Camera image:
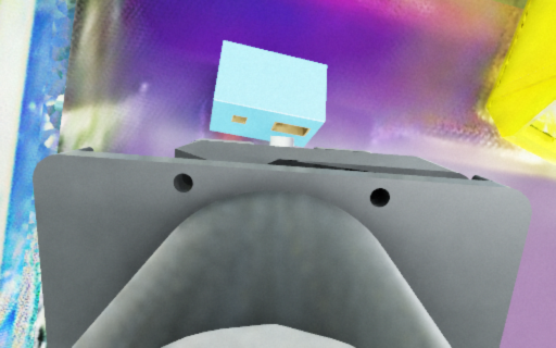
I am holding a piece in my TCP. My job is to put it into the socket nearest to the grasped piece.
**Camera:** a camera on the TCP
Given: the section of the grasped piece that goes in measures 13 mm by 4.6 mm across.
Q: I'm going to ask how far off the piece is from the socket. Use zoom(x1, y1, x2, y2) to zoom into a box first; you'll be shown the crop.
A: zoom(230, 70, 340, 180)
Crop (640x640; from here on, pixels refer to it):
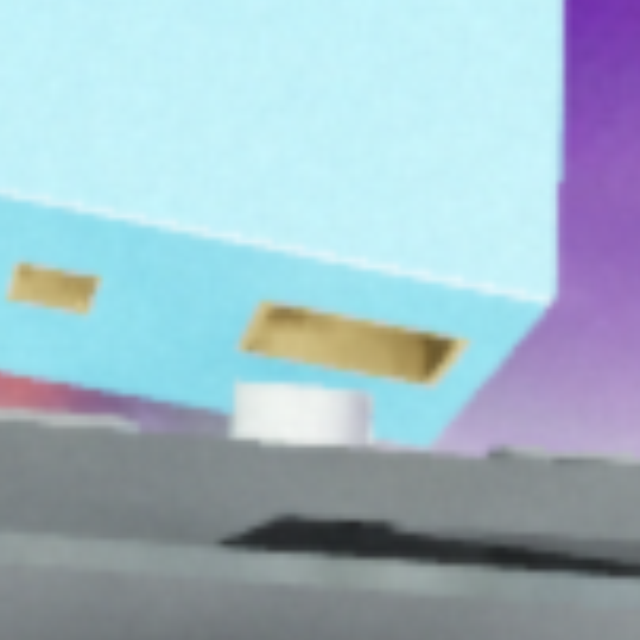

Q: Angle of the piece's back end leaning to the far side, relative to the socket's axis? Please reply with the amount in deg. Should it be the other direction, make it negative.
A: 4

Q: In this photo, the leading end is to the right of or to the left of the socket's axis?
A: left

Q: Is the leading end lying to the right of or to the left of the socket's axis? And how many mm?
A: 4 mm left

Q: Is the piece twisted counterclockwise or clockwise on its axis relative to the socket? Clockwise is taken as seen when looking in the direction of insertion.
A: counterclockwise

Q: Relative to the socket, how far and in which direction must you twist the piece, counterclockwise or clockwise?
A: Twist it 12° clockwise.

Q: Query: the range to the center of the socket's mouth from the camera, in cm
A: 18.6 cm

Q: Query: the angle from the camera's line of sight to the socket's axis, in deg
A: 63

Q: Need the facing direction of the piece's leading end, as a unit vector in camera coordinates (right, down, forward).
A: [0.07, -0.96, 0.27]

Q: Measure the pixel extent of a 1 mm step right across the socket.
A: 10.4

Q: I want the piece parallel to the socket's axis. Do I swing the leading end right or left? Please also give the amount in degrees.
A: 0 degrees

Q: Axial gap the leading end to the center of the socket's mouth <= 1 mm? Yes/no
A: no

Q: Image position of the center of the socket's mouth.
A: (351, 345)

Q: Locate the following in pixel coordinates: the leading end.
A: (303, 396)

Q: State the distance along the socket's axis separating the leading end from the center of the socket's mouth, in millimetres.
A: 7
